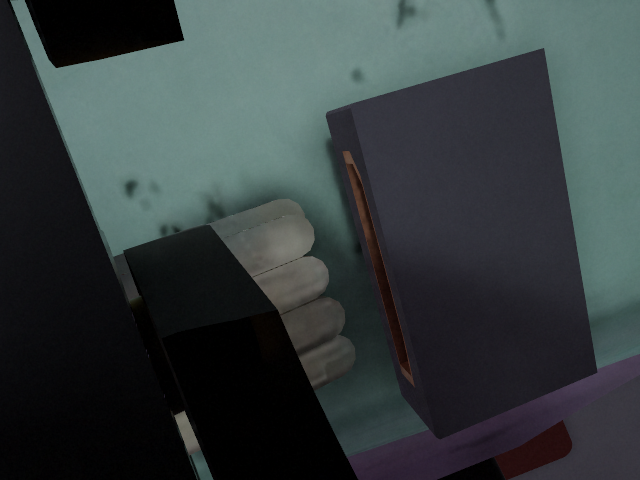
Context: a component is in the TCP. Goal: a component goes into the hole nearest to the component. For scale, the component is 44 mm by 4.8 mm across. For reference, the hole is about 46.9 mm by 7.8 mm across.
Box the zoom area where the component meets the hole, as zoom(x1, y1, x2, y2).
zoom(100, 30, 490, 420)
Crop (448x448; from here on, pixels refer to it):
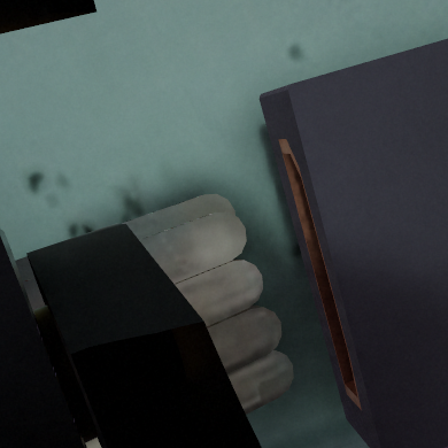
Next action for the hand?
Tilt the component's back end 4° toward the top of the picture and 11° further from the camera, pivoting on its leading end. Twist it 7° clockwise, as seen from its back end. Move the component 2 mm toward the bottom of the picture and 15 mm nearer to the camera. Then slide it straight in.
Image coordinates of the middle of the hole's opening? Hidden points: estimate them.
(322, 279)
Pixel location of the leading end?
(264, 288)
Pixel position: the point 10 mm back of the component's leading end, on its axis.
(221, 307)
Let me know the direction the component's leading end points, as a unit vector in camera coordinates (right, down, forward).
[0.87, -0.34, 0.36]
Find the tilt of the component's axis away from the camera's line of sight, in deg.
70°
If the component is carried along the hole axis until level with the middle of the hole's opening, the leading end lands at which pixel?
(300, 275)
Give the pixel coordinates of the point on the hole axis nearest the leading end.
(281, 293)
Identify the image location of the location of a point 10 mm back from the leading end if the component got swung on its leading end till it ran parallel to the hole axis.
(219, 304)
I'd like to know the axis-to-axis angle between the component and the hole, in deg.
12°
